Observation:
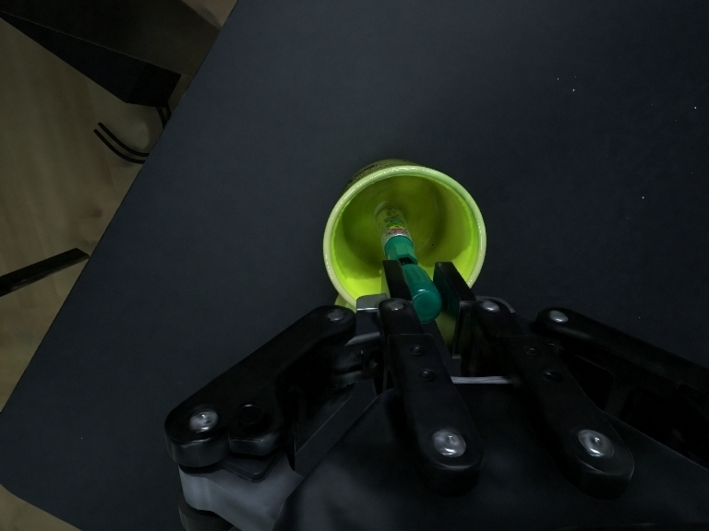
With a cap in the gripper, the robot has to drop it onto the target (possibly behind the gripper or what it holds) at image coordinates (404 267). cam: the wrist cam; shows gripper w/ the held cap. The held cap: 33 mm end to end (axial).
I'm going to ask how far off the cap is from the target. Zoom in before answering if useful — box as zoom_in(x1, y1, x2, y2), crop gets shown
zoom_in(340, 220, 460, 340)
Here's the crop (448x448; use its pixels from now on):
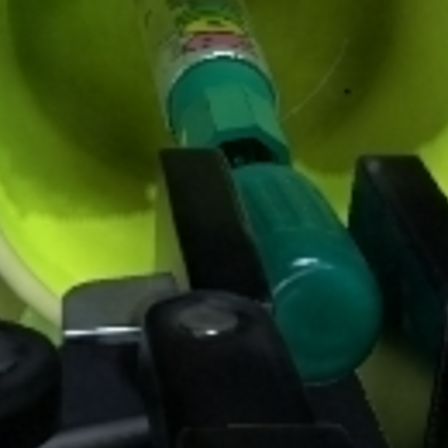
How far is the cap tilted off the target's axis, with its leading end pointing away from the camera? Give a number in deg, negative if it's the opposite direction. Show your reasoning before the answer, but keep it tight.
If it were straight, the cap would be seen about 21° from end-on
It's seen about 18° from end-on
Its tail end leans 21 - 18 = 3° closer to the camera, so its leading end points farther from the camera
So: 3
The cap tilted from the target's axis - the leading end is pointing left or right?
Left
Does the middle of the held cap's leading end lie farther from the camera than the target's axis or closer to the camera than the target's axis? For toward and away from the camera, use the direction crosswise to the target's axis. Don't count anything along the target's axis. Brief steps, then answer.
Leading end at [260, 234], target at [242, 175]
Gap along the axis ≈ 9.6 mm
Pushed straight on, it lands at [252, 208]
Its miss has a component of 34.5 px farther from the camera
Scale that way ≈ 7.64 px/mm
Offset = 34.5 / 7.64 = 4.5 mm
So: Farther
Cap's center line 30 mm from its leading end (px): [307, 315]
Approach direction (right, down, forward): [0.02, -0.30, 0.95]
